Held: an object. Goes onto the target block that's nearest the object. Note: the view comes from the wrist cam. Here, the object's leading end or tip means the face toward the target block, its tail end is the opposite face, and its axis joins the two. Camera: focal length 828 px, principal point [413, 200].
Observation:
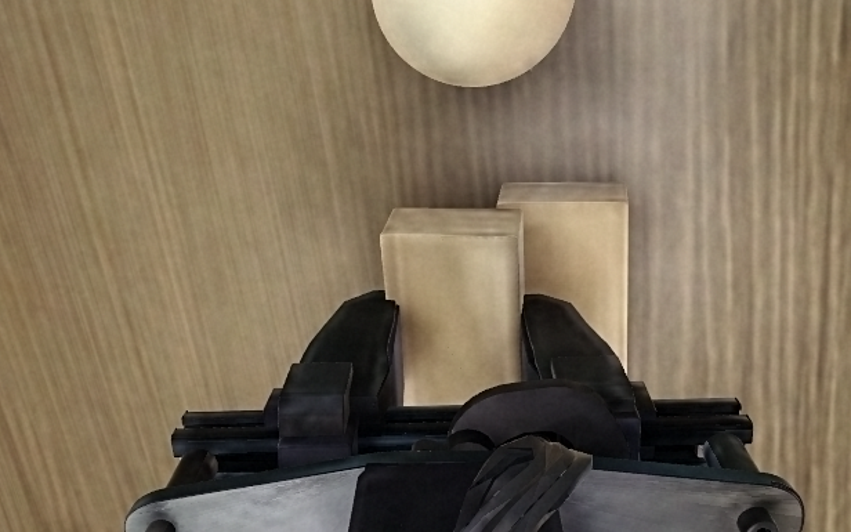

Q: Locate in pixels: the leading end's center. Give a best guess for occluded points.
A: [463, 323]
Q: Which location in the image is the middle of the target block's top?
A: [565, 374]
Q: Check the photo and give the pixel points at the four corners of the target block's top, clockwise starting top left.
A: [494, 201], [630, 200], [627, 526], [511, 518]
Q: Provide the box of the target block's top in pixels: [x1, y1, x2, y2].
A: [494, 200, 630, 526]
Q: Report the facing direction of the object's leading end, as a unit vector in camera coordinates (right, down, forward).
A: [0.18, -0.39, 0.90]
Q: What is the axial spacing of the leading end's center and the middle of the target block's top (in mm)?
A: 6.2
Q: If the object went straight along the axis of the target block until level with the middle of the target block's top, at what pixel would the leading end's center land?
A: [466, 311]
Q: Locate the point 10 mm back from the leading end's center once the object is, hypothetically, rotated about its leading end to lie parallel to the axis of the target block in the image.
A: [457, 345]
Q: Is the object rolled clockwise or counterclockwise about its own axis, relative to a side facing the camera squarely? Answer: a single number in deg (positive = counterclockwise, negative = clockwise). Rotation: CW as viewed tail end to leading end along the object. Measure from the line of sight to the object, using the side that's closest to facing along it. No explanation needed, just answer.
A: +14.3
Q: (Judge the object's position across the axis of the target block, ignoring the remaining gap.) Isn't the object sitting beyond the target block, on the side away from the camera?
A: No
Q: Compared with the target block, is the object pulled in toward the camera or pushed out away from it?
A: Pulled in
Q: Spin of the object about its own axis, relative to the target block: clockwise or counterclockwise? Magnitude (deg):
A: 0.9 deg clockwise
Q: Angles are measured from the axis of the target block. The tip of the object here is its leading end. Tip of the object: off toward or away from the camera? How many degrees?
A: Toward, 1.7°
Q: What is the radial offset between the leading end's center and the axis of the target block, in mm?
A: 28.9
